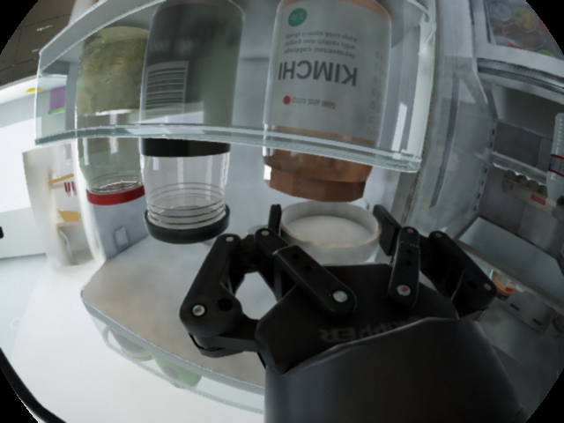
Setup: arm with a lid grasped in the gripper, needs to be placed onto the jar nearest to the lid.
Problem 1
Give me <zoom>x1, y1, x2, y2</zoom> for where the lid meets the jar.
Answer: <zoom>160, 120, 430, 390</zoom>
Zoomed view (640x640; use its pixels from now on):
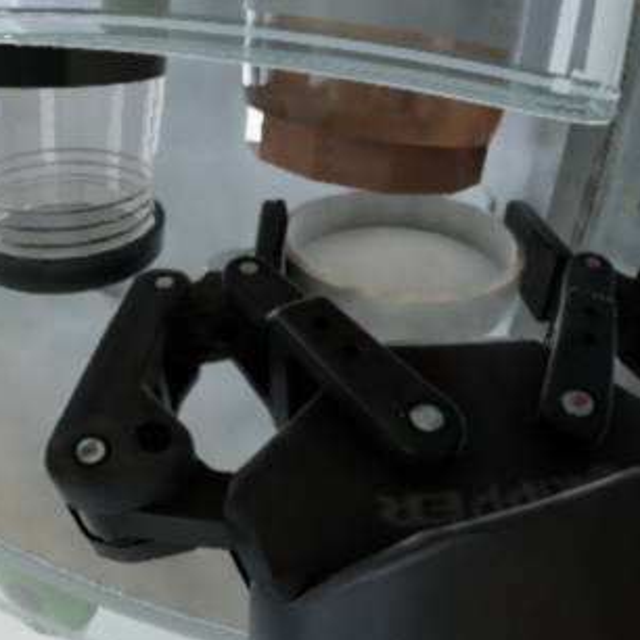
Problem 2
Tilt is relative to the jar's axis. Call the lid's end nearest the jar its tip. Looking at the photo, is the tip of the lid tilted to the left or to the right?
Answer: To the left.
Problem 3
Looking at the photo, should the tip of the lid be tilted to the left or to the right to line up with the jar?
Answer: To the right.
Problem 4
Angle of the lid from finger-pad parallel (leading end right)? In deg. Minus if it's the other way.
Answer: 0
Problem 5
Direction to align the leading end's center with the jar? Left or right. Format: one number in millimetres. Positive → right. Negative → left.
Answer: -15.2
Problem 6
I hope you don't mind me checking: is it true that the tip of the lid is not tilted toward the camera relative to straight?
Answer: No
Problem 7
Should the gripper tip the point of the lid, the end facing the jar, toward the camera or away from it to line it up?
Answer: Away from it
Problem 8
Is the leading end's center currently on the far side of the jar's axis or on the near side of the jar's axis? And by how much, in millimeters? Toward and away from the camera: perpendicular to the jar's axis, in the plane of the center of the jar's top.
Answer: Unclear from this view: probably between 8.0 mm to the near side and 3.0 mm to the far side. I'd look again from closer, or from another side.
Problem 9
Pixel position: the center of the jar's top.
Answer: (363, 153)
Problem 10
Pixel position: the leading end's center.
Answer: (403, 232)
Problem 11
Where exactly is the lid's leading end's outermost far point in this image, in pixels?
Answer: (405, 188)
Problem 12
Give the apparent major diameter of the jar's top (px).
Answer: 235 px
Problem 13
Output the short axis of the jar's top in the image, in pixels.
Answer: 61 px
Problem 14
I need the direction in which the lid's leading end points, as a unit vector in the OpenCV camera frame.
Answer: [0.00, -0.91, -0.41]
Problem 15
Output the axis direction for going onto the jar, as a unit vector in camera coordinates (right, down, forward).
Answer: [0.11, -0.92, -0.38]
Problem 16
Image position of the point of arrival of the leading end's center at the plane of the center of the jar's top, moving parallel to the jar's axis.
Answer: (416, 162)
